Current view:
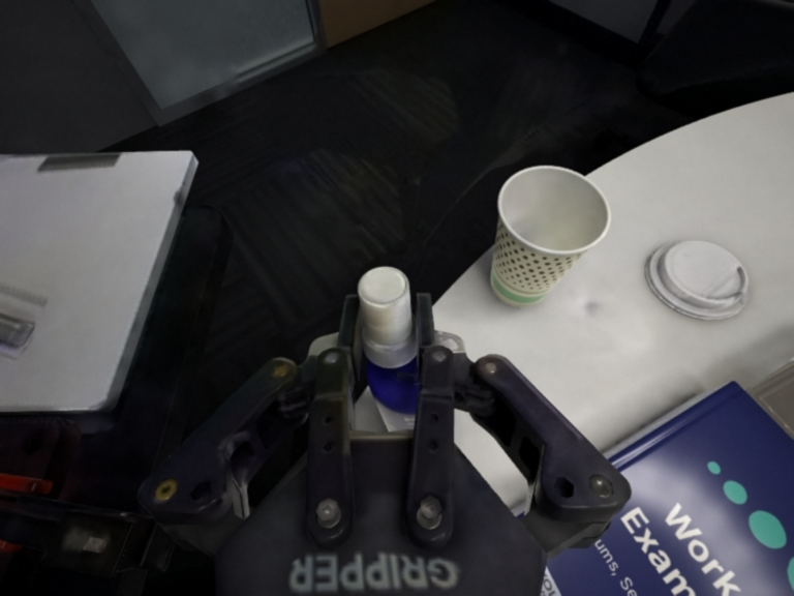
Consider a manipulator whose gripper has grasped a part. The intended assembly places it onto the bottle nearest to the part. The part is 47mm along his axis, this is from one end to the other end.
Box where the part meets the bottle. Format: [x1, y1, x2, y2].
[310, 260, 460, 410]
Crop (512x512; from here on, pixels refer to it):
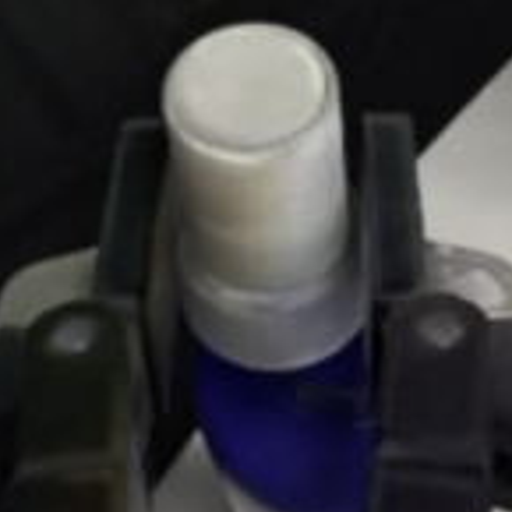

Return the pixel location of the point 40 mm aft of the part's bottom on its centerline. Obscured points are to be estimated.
(255, 120)

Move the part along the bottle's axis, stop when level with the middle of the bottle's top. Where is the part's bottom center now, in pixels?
(281, 305)

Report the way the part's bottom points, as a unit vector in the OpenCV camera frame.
[0.06, 0.60, 0.80]

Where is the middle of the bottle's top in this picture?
(338, 326)

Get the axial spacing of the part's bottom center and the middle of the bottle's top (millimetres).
8.8 mm

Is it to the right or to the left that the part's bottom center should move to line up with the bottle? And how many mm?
right, 8.4 mm

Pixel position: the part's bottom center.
(277, 284)

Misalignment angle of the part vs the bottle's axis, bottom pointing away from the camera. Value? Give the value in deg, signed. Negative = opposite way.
-8

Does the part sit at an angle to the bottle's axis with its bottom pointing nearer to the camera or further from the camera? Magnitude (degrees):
nearer, 8°

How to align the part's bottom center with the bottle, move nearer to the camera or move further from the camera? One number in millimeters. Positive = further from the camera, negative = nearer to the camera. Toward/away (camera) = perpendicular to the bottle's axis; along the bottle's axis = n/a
-4.6
